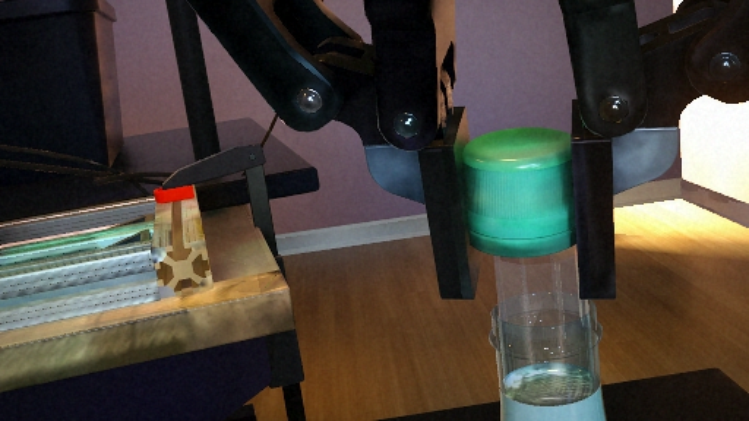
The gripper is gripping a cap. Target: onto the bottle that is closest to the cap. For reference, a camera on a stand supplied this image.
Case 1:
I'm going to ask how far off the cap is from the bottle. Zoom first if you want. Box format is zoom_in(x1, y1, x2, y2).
zoom_in(440, 80, 650, 290)
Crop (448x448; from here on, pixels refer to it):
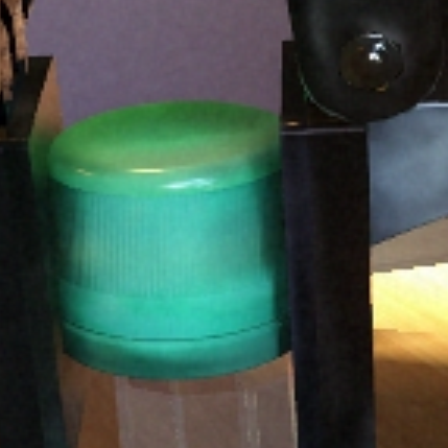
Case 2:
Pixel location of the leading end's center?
[180, 327]
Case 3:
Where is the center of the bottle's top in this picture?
[208, 369]
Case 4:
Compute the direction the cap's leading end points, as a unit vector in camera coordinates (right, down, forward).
[0.12, 0.92, 0.36]
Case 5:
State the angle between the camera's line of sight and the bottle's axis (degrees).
73 degrees
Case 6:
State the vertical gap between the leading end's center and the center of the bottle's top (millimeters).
5.5 mm
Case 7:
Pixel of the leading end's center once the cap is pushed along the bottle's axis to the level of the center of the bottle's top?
[185, 379]
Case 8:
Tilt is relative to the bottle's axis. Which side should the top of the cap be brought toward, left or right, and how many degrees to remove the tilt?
Left, 2°
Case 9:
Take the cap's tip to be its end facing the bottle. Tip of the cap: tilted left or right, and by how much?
Left by 2°
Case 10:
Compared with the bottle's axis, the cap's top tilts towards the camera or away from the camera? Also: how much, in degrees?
towards, 8 degrees
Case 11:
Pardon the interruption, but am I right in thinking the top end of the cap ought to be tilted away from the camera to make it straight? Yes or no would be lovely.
Yes
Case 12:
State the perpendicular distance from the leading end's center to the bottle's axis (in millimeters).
3.7 mm
